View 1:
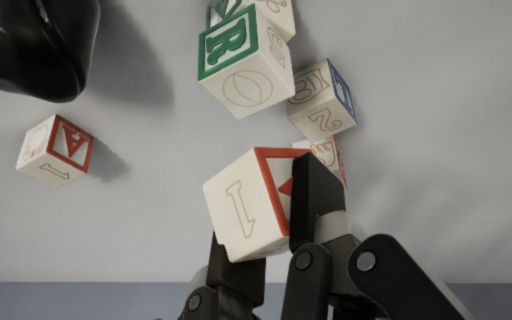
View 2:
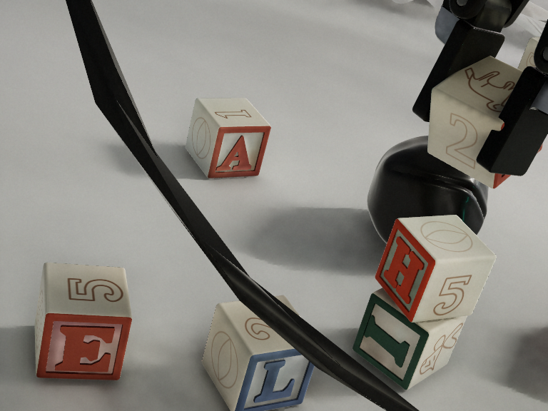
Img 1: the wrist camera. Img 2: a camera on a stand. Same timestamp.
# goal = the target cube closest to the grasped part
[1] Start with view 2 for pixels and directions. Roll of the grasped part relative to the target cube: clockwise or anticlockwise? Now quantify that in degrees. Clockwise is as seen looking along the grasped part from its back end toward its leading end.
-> 20° anticlockwise
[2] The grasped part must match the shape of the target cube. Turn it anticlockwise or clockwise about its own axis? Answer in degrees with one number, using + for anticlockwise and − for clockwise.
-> -20
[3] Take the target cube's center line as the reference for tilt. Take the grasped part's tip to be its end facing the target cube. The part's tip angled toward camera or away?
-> away
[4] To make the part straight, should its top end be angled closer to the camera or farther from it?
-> It should be angled farther from the camera.
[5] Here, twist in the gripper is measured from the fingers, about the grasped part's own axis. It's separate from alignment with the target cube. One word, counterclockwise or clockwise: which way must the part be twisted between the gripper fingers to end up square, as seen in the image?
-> clockwise
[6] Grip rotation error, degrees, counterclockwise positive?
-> +11°
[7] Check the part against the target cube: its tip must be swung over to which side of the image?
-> Left
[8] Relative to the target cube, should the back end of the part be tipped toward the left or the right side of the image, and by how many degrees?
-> Toward the right side, 11 degrees
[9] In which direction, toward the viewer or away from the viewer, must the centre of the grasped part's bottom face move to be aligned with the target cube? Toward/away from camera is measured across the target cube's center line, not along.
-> Away
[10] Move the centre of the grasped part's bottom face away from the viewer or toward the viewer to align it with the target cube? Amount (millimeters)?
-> 1.2 mm away
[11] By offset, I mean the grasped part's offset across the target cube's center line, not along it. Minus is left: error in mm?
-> 1.5 mm
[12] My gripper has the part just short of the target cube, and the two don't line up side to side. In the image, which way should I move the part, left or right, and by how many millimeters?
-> Left, 1.5 mm
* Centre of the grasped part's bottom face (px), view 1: (256,166)
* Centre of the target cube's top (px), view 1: (247,89)
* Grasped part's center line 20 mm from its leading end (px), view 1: (273,218)
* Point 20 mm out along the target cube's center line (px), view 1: (249,126)
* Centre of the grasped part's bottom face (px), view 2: (484,151)
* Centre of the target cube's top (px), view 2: (446,236)
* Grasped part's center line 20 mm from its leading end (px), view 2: (488,109)
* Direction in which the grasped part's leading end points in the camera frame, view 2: [0.07, 0.72, 0.69]
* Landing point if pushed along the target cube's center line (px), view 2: (449,239)
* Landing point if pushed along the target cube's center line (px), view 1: (251,86)
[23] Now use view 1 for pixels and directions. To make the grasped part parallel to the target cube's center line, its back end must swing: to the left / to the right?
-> Left
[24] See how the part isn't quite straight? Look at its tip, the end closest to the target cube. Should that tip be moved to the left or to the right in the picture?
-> Right
